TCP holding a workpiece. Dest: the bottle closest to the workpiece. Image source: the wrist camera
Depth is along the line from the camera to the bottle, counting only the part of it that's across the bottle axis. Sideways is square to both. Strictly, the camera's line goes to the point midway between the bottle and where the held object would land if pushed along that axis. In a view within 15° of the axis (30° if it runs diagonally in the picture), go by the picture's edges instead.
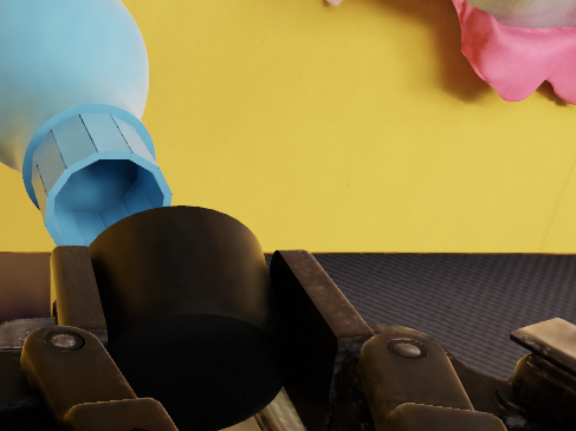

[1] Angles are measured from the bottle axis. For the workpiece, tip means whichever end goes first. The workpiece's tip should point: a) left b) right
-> a

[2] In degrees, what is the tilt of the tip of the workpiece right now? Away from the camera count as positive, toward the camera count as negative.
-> -9.7°

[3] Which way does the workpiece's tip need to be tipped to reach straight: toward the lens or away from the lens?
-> Away from the lens, by 9.7°.

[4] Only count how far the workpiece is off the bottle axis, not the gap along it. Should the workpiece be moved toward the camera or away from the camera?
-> away from the camera

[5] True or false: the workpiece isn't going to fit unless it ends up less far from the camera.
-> False

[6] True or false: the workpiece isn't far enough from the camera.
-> True

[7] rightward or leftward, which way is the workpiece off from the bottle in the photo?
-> rightward

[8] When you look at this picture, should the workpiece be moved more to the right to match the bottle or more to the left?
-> left
